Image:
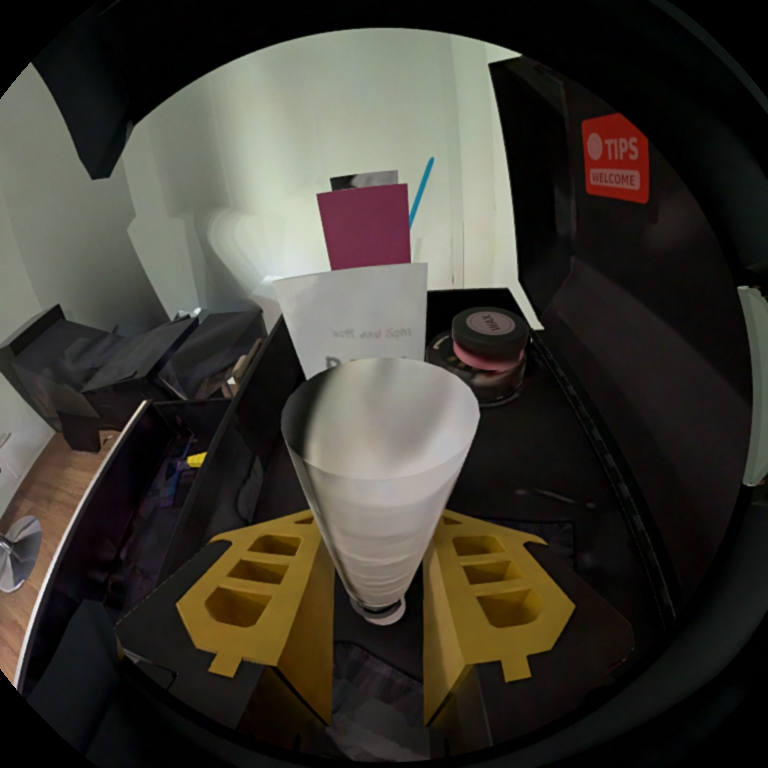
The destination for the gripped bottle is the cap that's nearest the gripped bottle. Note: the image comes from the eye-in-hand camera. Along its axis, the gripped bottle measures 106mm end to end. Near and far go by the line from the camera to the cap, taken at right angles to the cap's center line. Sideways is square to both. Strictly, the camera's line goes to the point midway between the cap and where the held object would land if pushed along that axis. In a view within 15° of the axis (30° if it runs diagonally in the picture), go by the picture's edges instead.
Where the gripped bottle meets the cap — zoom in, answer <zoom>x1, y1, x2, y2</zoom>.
<zoom>330, 530, 430, 630</zoom>
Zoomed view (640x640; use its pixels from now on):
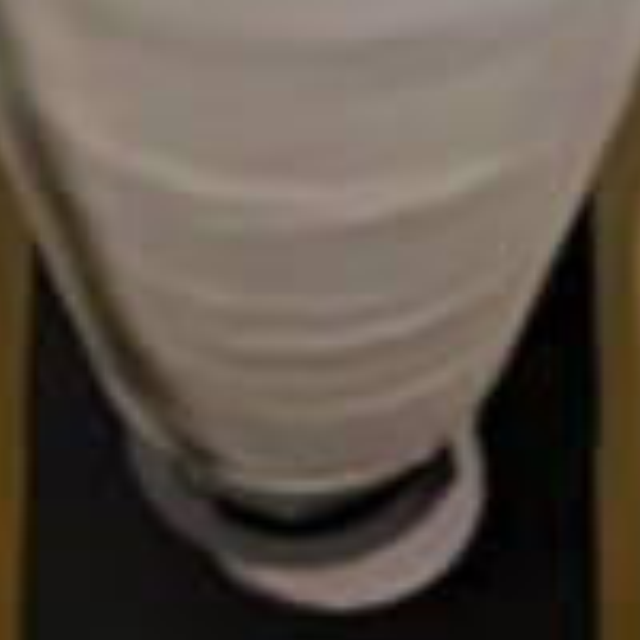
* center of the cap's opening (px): (298, 409)
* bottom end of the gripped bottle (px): (292, 399)
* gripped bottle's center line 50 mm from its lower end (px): (301, 116)
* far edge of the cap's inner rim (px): (244, 295)
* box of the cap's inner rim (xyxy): [160, 287, 439, 536]
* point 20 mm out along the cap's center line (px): (258, 325)
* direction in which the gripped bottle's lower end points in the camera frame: [-0.03, 0.78, 0.62]
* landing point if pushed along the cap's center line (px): (298, 413)
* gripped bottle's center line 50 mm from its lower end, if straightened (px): (160, 114)
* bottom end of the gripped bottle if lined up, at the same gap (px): (292, 396)
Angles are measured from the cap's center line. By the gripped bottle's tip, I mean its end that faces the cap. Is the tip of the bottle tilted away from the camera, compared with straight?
Yes
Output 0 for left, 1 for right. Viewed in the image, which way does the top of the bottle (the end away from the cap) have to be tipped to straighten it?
0
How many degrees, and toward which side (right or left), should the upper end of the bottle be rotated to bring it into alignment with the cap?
6.7° to the left
